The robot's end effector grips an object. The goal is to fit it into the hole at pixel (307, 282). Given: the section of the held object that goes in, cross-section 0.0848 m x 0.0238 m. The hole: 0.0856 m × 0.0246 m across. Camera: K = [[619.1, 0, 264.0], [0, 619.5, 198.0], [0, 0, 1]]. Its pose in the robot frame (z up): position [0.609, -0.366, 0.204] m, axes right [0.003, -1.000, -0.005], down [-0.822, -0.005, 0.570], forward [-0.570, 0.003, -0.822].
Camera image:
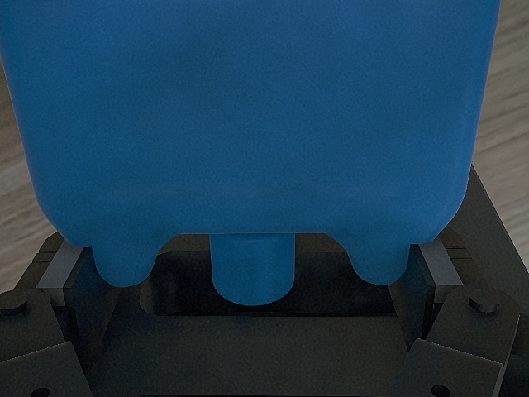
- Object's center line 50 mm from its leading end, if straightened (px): (251, 85)
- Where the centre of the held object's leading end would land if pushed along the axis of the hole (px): (253, 310)

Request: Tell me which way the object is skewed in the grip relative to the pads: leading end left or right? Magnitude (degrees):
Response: 0 deg
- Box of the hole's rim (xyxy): [139, 251, 476, 317]

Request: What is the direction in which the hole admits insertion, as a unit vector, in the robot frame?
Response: [-1.00, 0.00, 0.00]

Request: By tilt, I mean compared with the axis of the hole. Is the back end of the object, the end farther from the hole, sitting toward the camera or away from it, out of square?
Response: Away from it

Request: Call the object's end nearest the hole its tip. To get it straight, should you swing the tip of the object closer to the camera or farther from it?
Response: farther
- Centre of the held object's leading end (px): (253, 280)

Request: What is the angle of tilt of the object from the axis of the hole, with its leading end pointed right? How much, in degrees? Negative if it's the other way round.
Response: 1

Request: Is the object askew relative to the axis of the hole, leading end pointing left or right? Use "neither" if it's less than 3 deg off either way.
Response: neither

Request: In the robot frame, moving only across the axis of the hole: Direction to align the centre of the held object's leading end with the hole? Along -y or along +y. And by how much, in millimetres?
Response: -y, 14 mm

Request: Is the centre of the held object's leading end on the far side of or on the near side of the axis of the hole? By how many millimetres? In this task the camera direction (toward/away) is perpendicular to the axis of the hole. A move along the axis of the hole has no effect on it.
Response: Near side, 11 mm

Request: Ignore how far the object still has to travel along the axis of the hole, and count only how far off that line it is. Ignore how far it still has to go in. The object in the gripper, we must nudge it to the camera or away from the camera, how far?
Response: Away from the camera, 11 mm.
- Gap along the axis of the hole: 10 mm

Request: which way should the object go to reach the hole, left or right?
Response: right

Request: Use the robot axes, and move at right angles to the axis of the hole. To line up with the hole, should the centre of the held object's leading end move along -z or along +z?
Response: -z
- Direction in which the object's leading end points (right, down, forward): [0.01, 0.85, 0.53]

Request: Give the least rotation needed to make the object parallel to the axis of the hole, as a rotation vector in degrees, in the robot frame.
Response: [0, -3, -1]
